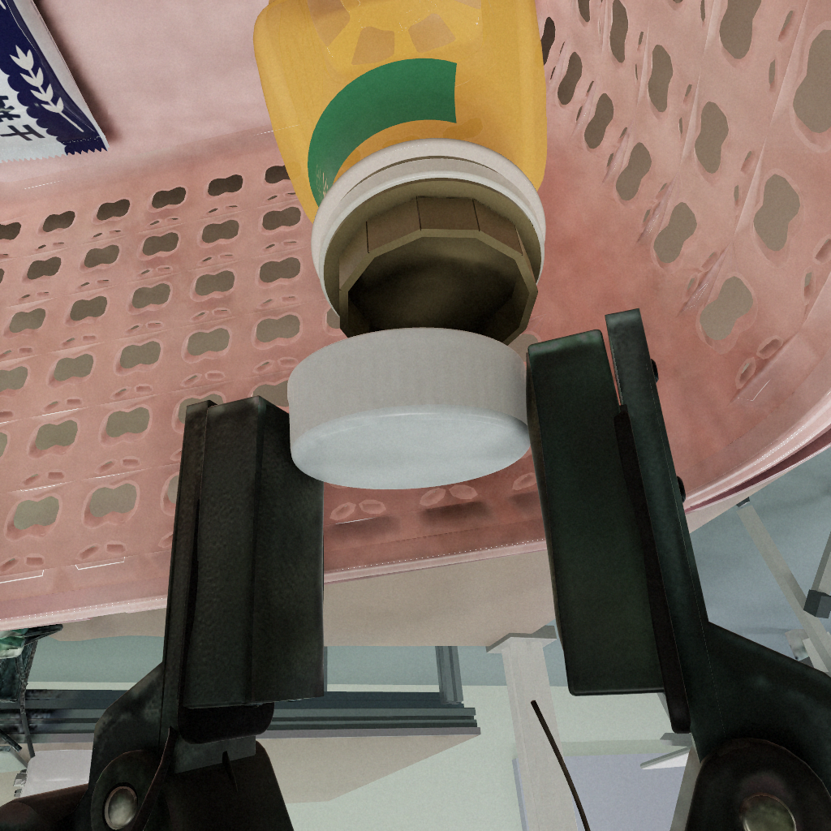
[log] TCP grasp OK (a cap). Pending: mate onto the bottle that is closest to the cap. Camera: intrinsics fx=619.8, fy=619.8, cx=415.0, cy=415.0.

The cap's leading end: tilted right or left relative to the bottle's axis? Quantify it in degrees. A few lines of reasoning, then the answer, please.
Leading end at (407, 385)
10 mm back along its center line: (411, 442)
If it were straight, that would be at (411, 435)
The difference has a component of 1.7 px left
At about 6.33 px/mm, that's 1.7 / 6.33 = 0.3 mm
Its back end leans asin(0.3 / 10) = 2° that way, so its leading end points right
Answer: right, 2 degrees
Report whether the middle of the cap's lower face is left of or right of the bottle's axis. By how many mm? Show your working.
Leading end at (407, 385), bottle at (437, 310)
Gap along the axis ≈ 10.1 mm
Pushed straight on, it lands at (403, 340)
Its miss has a component of 37.6 px left
Scale that way ≈ 5.86 px/mm
Offset = 37.6 / 5.86 = 6.4 mm
Answer: left, 6.4 mm
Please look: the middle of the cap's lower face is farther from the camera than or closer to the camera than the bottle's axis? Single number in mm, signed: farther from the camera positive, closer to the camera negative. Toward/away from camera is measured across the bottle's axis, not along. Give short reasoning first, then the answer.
Leading end at (407, 385), bottle at (437, 310)
Gap along the axis ≈ 10.1 mm
Pushed straight on, it lands at (403, 340)
Its miss has a component of 26.2 px farther from the camera
Scale that way ≈ 4.11 px/mm
Offset = 26.2 / 4.11 = 6.4 mm
Answer: 6.4
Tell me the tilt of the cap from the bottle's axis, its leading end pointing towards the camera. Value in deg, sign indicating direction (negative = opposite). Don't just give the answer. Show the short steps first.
If it were straight, the cap would be seen about 51° from end-on
It's seen about 66° from end-on
Its back end leans 66 - 51 = 15° farther from the camera, so its leading end points closer to the camera
Answer: 15
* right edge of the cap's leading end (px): (525, 374)
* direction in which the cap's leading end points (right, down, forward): [-0.07, -0.93, 0.37]
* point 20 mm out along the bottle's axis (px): (451, 406)
